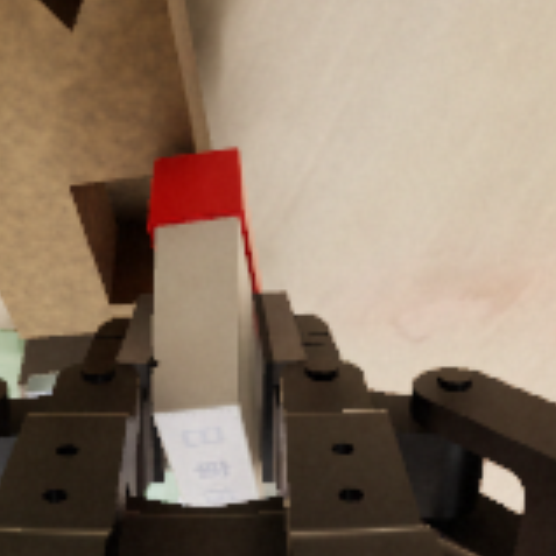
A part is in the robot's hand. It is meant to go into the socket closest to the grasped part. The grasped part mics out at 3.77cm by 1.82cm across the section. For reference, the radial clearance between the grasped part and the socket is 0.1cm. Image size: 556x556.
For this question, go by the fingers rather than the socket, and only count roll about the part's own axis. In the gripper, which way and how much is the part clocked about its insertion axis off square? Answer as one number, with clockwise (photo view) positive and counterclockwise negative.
-8°
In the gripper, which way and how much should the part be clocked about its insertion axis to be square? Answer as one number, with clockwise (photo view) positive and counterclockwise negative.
8°
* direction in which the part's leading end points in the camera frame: [0.01, -0.50, 0.86]
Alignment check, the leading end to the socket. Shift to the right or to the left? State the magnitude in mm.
left, 17.6 mm
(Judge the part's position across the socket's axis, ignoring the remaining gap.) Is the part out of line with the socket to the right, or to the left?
right
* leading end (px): [210, 223]
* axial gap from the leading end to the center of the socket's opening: 3.7 mm
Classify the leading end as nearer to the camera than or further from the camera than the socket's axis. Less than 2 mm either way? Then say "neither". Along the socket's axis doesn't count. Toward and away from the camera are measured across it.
nearer
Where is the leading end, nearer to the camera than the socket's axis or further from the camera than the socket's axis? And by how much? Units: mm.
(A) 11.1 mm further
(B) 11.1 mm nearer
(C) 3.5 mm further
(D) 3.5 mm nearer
B
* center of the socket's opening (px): [132, 245]
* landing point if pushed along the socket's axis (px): [210, 212]
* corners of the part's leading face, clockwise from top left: [153, 158], [239, 146], [261, 280], [185, 289]
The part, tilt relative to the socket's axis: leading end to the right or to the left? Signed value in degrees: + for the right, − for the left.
+1
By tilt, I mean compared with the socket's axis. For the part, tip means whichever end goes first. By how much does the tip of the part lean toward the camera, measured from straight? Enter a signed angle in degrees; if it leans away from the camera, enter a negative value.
-4°
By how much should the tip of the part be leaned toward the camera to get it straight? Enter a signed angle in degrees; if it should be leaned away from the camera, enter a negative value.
4°
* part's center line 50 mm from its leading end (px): [212, 400]
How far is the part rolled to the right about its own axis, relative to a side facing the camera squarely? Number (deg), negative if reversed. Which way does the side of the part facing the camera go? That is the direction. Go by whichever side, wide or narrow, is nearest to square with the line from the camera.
-9
